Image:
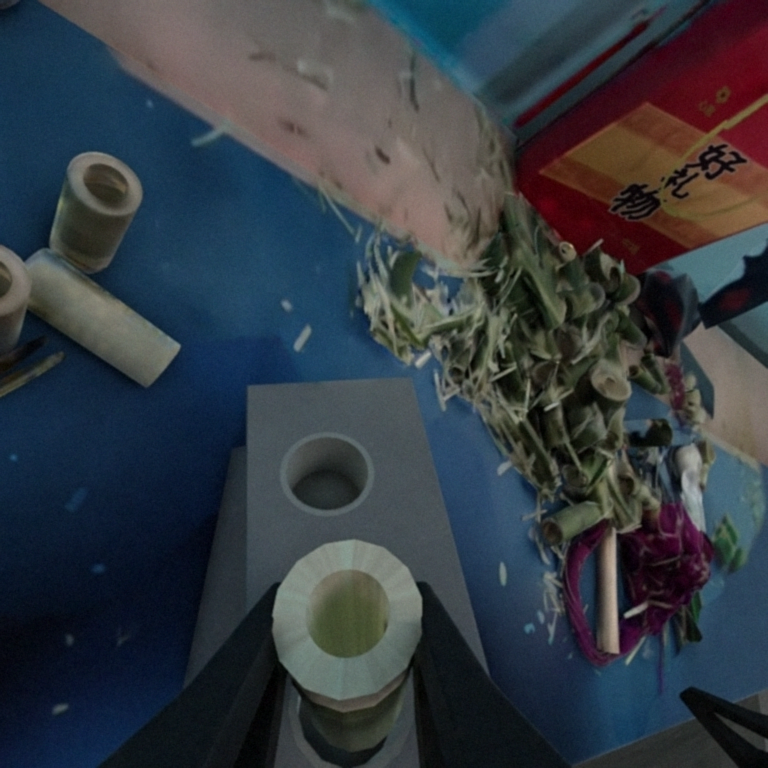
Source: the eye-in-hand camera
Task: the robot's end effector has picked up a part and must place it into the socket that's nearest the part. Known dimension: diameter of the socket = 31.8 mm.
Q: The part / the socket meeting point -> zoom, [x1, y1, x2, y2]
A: [220, 558, 430, 768]
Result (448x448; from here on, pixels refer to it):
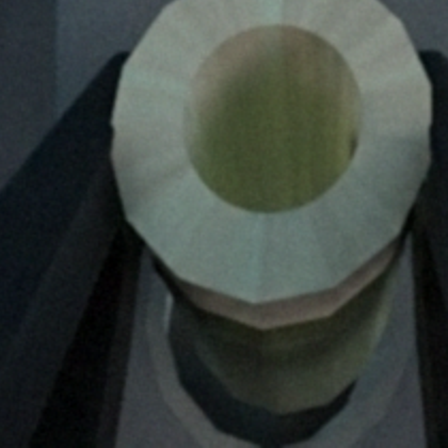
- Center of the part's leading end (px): x=289, y=287
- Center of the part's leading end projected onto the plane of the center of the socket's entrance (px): x=283, y=296

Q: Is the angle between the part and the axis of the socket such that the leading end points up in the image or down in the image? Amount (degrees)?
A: Down, 5 degrees

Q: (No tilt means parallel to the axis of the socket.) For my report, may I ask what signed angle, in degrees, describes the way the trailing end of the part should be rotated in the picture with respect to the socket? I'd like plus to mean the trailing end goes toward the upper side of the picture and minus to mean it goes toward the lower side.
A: -5°
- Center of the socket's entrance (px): x=282, y=300
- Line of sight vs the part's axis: 11 degrees
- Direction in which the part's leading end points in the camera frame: [-0.02, 0.69, 0.72]

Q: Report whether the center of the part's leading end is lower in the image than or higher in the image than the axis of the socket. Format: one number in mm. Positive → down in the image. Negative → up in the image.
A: -0.4

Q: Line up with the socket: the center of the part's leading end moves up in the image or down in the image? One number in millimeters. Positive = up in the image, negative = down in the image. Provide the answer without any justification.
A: -0.4
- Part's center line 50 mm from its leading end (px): x=276, y=165
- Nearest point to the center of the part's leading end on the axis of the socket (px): x=288, y=291
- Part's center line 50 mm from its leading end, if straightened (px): x=332, y=216
